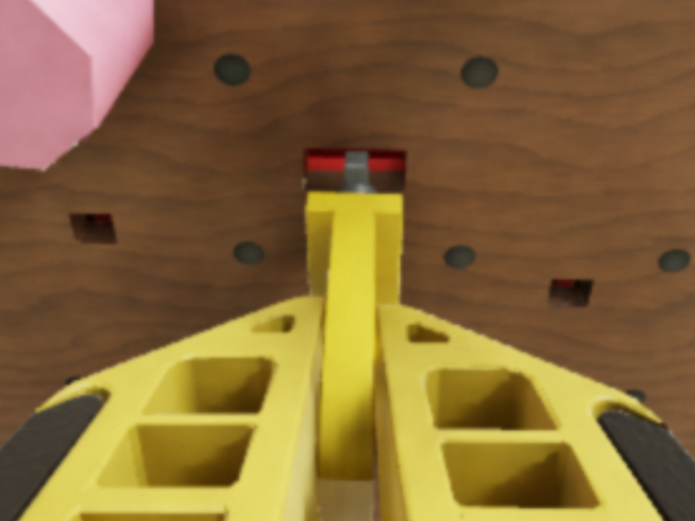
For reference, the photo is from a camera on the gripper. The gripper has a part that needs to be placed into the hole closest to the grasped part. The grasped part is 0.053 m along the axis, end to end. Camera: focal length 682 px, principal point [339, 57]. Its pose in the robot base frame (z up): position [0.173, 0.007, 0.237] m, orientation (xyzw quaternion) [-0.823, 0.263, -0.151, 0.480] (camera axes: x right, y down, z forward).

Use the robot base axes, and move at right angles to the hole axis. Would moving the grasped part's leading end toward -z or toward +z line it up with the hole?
+z
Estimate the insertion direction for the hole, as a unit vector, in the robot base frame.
[0.60, 0.80, -0.02]
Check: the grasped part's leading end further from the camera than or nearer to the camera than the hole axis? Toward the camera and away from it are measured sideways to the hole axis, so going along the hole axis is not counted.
Further
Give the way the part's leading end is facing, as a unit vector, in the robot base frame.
[0.61, 0.79, 0.02]
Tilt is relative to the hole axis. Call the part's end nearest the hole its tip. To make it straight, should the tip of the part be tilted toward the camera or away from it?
The tip should be tilted 2° away from the camera.
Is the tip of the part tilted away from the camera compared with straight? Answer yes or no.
no
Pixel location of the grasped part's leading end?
[356, 186]
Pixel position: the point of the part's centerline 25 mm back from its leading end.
[352, 302]
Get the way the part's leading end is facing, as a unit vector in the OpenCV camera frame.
[0.04, -0.51, 0.86]
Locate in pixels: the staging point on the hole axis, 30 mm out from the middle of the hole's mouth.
[352, 305]
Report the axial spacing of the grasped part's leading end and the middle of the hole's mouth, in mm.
1.1
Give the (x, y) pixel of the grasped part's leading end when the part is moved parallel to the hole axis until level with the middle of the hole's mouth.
[356, 182]
